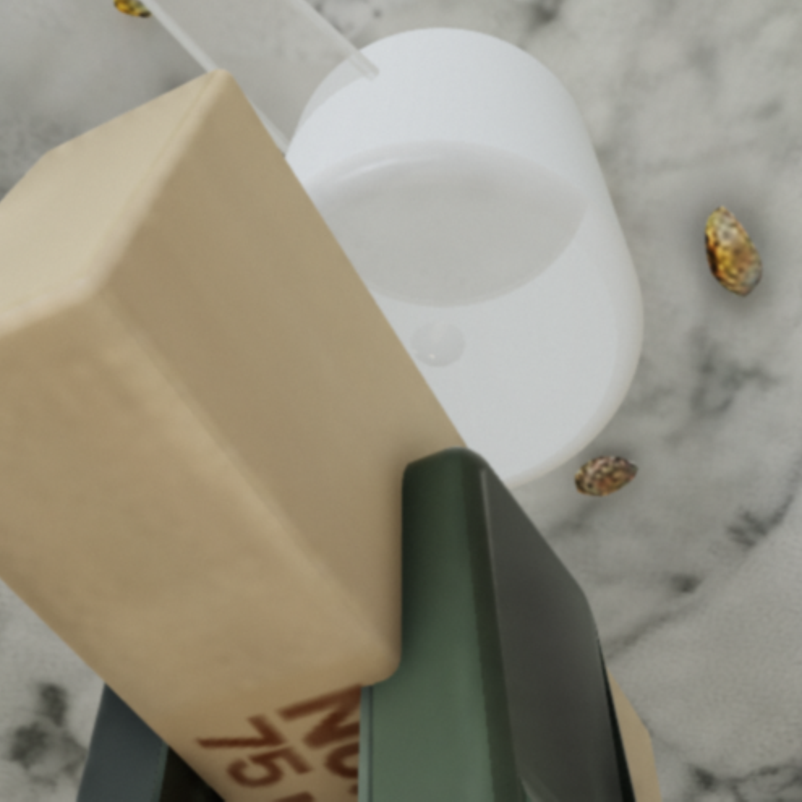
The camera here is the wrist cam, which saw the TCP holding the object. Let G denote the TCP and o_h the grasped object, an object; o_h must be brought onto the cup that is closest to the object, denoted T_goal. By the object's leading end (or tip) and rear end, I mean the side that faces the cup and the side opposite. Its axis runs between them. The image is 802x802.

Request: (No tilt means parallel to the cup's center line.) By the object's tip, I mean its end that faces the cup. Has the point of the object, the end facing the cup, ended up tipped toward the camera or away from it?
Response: Toward the camera
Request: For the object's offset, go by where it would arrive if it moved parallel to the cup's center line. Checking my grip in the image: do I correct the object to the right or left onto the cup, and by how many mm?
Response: Right, 2.5 mm
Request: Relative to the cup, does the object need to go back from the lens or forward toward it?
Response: Back from the lens, 2.4 mm.
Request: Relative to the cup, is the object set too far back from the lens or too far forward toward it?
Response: Too far forward toward the lens, 2.4 mm.
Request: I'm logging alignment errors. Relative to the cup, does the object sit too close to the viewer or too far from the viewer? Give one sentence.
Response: It sits too close to the viewer.
